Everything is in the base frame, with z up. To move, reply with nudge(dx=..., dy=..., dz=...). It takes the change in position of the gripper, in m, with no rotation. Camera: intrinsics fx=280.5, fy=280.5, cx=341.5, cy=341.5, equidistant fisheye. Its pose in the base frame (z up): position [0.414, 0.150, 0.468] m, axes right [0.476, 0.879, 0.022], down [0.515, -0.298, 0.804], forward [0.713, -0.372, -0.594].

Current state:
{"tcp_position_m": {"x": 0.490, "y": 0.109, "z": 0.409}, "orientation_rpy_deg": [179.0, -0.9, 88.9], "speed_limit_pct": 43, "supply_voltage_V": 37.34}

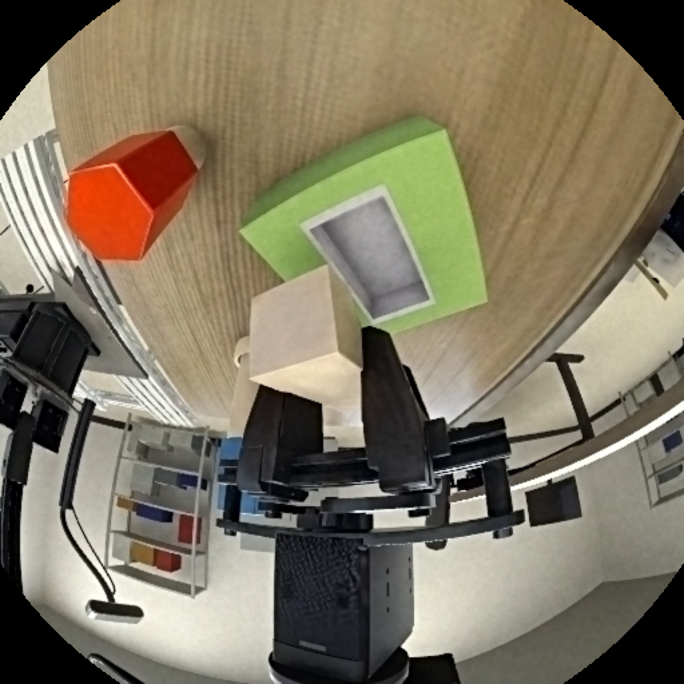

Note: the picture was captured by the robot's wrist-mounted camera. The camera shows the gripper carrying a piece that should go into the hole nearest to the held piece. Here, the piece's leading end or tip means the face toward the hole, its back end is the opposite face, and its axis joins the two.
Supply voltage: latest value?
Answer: 37.34 V
